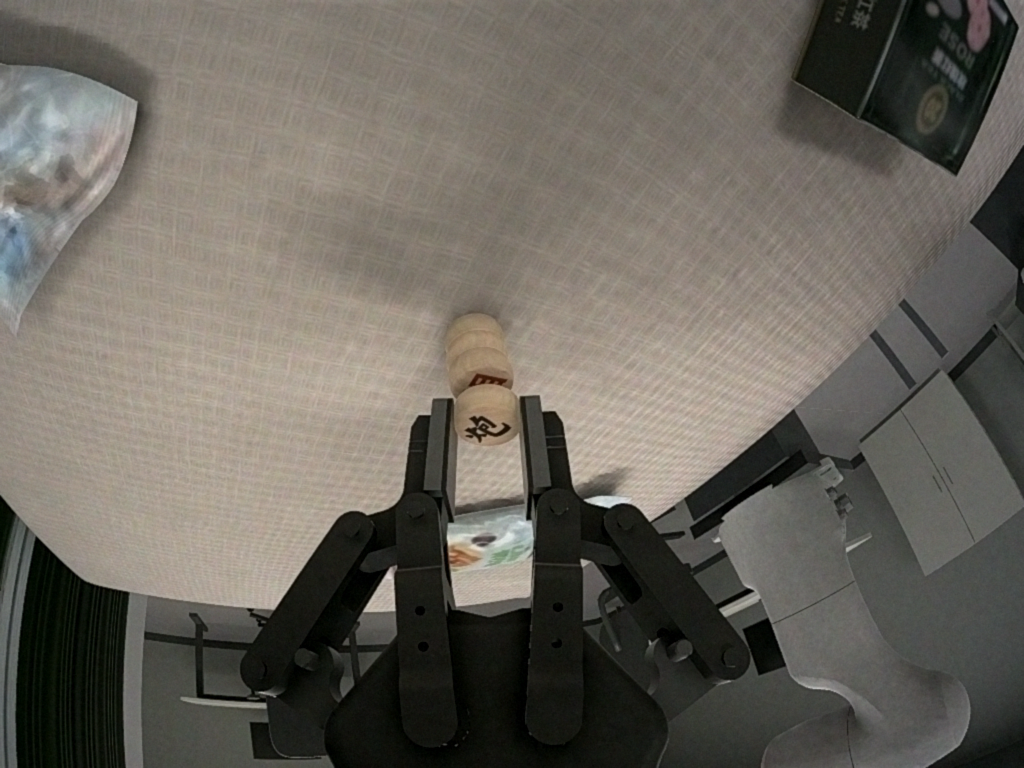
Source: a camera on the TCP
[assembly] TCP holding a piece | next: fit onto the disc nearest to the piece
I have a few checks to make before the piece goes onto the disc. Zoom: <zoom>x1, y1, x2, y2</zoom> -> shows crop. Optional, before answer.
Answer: <zoom>400, 340, 520, 460</zoom>
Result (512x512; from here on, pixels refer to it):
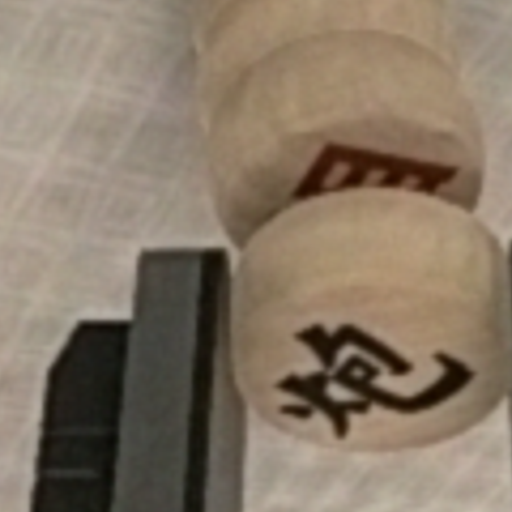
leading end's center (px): (373, 275)
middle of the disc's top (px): (355, 206)
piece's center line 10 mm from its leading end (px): (375, 368)
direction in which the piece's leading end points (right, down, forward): [-0.05, -0.73, 0.69]
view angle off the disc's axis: 51°
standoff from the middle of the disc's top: 7.4 mm
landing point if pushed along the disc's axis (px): (358, 208)
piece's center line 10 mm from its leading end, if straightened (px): (396, 372)
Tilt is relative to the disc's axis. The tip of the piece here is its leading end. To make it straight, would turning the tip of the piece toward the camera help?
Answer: Yes
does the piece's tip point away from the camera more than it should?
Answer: yes
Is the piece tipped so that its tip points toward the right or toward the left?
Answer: Its tip points toward the right.
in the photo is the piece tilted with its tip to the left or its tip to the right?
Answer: right
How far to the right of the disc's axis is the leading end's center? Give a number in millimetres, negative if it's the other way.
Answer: 0.2
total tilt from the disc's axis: 11°
